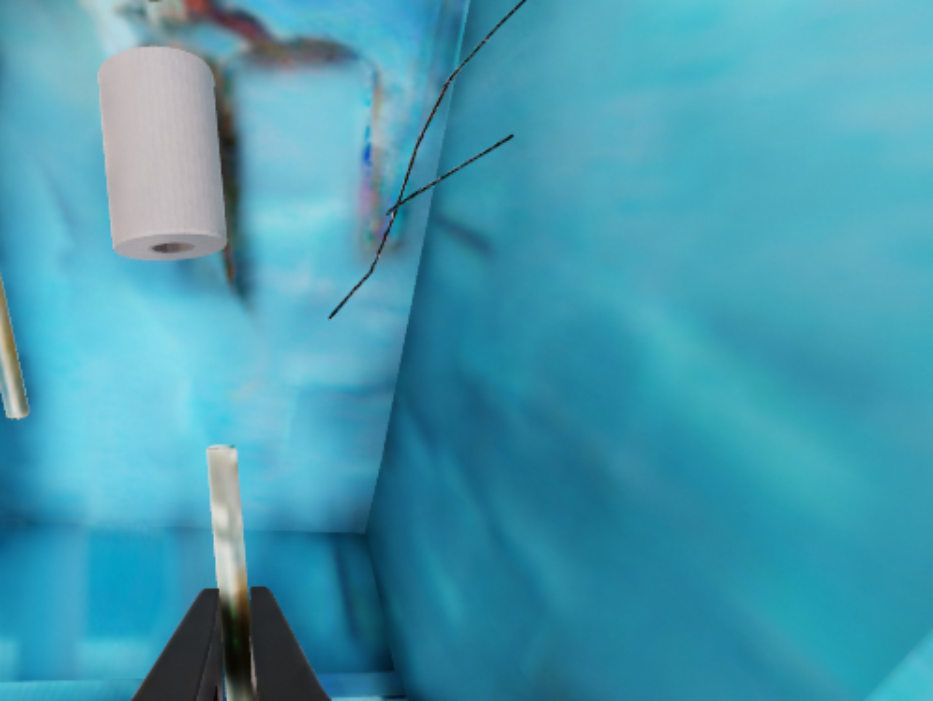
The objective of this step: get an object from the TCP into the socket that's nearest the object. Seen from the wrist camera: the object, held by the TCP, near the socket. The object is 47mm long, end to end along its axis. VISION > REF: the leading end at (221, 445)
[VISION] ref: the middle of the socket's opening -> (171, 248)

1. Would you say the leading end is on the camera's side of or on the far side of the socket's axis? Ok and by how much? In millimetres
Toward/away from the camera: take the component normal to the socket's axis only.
5 mm to the far side
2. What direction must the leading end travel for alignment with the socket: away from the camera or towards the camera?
towards
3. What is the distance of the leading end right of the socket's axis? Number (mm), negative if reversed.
+5
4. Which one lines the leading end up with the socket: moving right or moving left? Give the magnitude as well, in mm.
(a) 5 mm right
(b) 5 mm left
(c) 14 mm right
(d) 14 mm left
b
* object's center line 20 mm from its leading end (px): (230, 560)
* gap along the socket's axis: 34 mm
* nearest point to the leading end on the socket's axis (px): (189, 452)
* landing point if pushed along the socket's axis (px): (204, 253)
